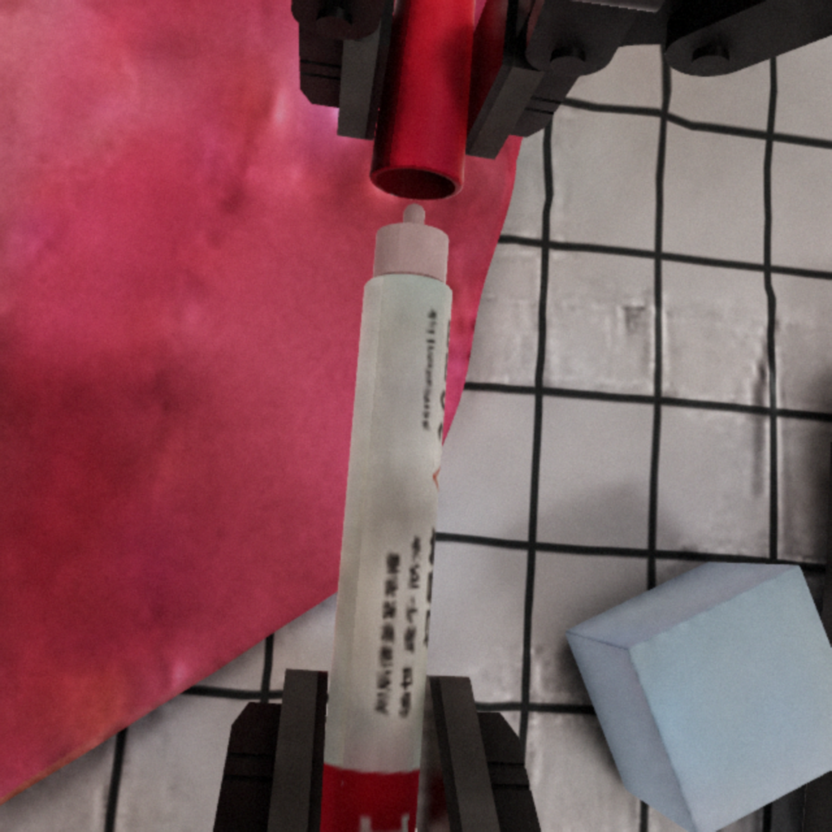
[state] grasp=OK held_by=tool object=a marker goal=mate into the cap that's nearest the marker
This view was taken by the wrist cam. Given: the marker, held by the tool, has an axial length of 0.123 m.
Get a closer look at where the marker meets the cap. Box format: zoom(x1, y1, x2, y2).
zoom(240, 90, 650, 500)
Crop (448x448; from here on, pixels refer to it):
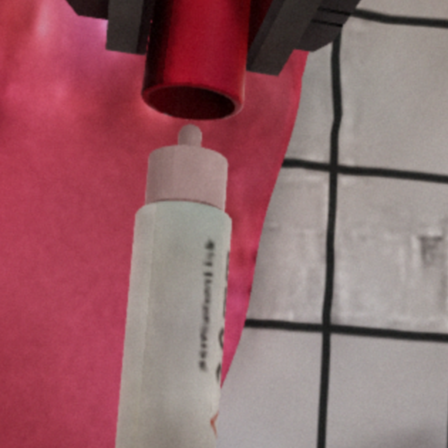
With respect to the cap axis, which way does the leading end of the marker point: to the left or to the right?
left
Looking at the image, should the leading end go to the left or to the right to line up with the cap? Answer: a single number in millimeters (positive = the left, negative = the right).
0
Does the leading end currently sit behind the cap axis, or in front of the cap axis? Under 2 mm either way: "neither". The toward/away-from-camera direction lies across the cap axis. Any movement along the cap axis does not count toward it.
neither
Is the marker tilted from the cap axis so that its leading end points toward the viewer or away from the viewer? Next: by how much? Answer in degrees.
away, 4°
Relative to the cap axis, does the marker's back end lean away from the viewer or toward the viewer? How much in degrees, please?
toward, 4°
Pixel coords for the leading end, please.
(191, 124)
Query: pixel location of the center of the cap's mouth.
(191, 103)
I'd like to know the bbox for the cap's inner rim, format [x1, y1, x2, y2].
[148, 86, 235, 119]
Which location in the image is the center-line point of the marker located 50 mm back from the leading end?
(166, 436)
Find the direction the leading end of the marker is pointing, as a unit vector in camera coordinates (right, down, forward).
[0.07, -0.98, 0.19]
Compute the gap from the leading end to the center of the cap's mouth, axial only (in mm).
4 mm
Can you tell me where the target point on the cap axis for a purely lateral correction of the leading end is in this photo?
(189, 124)
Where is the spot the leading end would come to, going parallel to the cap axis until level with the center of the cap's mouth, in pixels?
(193, 103)
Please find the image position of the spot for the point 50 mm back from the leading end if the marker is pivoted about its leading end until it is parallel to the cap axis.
(157, 437)
